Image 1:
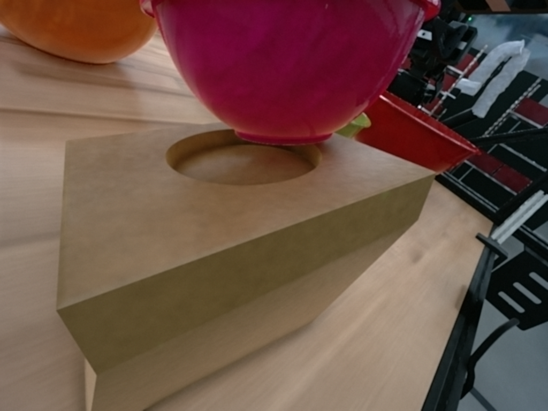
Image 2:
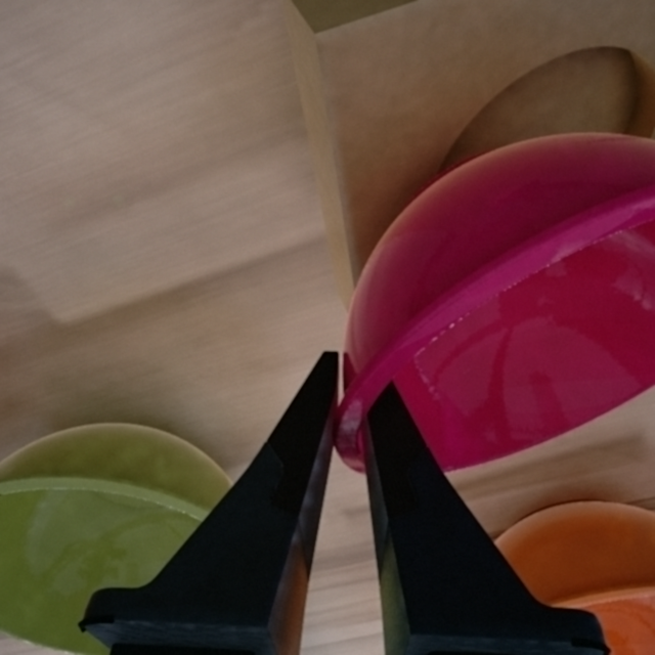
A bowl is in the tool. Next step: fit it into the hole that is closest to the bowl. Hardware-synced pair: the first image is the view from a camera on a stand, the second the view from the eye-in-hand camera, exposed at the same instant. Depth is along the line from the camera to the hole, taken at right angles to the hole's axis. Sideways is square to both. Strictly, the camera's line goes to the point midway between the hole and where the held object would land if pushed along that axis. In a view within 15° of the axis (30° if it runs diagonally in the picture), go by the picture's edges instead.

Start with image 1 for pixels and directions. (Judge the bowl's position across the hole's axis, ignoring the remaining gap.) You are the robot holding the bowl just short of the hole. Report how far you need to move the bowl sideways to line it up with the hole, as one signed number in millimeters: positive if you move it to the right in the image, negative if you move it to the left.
-18.7 mm
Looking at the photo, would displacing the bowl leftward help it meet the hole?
Yes
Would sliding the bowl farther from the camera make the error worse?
Yes
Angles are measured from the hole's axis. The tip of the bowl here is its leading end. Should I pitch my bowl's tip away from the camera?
Yes.
